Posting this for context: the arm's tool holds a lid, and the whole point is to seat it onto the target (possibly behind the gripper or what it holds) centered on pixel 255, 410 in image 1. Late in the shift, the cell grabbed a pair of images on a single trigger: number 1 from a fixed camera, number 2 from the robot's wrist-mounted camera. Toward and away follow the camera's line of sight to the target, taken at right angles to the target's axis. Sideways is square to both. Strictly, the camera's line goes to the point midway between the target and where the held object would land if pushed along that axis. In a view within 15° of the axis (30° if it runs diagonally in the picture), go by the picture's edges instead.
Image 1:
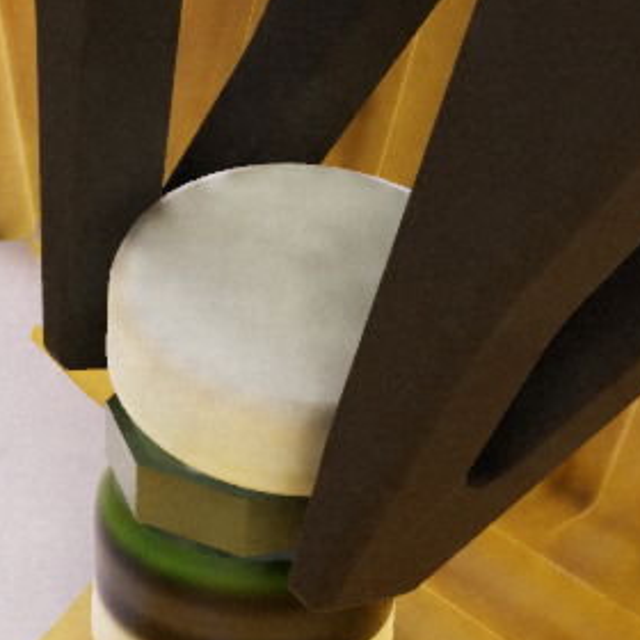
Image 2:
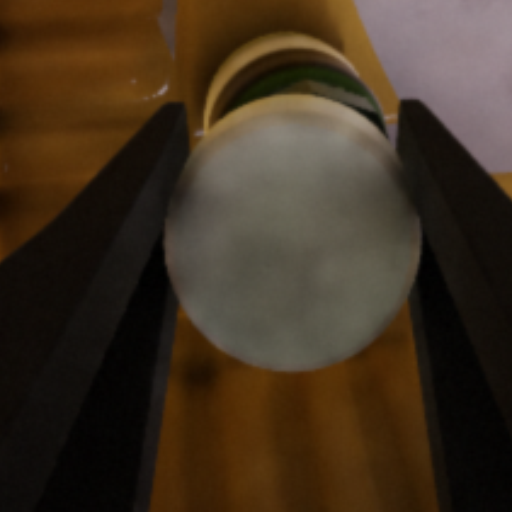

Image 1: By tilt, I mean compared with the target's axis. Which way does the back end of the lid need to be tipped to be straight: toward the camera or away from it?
The back end needs to be tipped away from the camera.
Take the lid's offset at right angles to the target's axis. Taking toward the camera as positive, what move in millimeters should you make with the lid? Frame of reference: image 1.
-3.2 mm
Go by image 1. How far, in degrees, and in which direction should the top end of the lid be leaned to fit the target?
3° to the left
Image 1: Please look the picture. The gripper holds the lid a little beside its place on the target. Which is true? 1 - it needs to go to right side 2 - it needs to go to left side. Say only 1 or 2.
2
